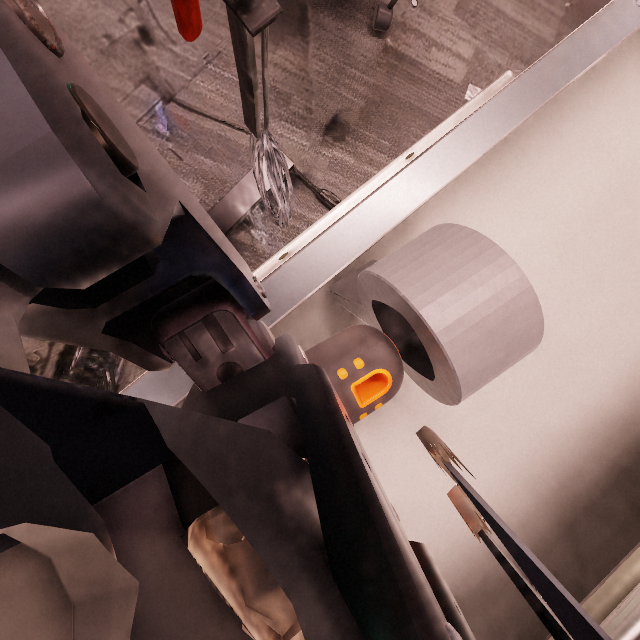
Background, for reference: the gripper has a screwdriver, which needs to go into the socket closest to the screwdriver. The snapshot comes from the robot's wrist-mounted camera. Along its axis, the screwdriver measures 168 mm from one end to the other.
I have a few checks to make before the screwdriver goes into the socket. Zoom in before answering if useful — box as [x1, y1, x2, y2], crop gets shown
[330, 250, 480, 400]
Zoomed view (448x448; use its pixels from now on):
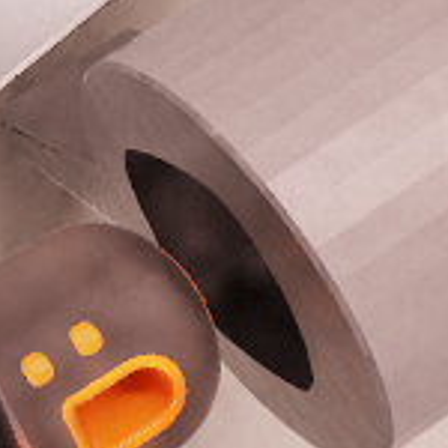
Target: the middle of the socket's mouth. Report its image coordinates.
[211, 265]
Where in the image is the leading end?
[185, 289]
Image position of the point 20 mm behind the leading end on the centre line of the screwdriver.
[59, 369]
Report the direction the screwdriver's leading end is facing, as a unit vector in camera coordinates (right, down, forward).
[0.85, -0.49, 0.21]
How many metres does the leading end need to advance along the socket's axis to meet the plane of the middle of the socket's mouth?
0.004 m
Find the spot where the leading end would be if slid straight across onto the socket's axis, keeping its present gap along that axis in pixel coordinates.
[187, 282]
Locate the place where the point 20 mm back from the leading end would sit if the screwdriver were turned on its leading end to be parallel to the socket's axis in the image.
[59, 373]
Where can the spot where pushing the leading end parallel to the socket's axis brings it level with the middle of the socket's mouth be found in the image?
[209, 273]
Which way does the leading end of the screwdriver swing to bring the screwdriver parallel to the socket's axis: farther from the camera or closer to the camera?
closer
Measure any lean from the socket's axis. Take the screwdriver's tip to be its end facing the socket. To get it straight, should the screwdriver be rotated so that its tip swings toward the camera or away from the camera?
Toward the camera
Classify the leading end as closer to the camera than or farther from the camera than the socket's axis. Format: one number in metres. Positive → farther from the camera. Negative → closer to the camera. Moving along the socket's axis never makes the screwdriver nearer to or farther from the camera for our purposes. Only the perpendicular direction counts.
0.003
